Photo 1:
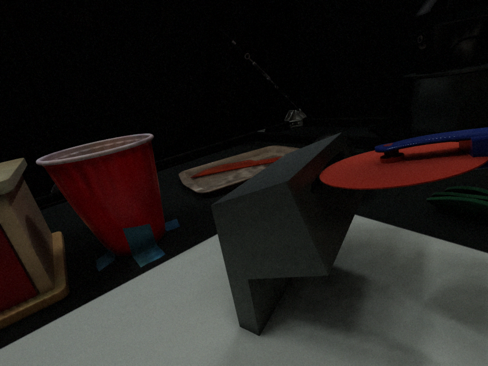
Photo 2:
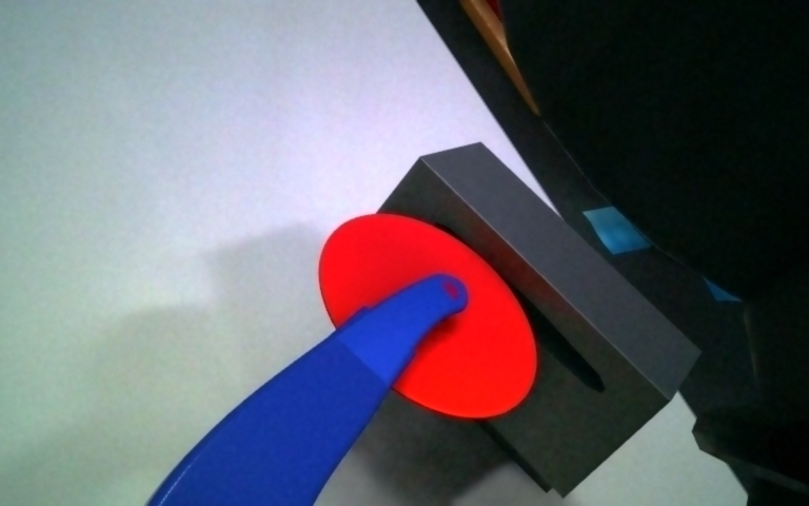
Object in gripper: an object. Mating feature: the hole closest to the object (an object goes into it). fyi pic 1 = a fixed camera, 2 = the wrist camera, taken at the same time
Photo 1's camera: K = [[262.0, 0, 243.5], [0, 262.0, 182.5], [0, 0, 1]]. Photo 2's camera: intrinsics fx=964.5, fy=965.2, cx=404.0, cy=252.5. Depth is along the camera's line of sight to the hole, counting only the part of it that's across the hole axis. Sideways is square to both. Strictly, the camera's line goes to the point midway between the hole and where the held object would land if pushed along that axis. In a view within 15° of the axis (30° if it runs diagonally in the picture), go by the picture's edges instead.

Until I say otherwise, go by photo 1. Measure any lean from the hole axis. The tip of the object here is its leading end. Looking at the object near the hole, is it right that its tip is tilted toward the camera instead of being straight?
Yes

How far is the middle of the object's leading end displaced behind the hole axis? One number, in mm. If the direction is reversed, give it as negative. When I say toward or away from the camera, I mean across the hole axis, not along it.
-18.8

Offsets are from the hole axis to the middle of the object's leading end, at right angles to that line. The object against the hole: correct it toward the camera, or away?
away

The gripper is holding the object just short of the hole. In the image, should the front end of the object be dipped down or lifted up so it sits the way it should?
down

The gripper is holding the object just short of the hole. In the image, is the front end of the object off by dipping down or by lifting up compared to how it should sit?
up
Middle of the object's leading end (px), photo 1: [319, 175]
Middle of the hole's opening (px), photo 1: [330, 168]
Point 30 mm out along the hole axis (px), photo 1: [392, 149]
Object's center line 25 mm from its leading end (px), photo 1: [378, 165]
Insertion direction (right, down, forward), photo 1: [-0.74, 0.26, 0.62]
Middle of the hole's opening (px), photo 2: [516, 305]
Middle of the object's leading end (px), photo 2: [471, 250]
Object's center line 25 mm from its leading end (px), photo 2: [439, 298]
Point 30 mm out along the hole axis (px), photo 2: [473, 335]
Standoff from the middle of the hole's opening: 1.0 mm
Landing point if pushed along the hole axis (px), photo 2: [473, 250]
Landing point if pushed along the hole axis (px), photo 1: [317, 176]
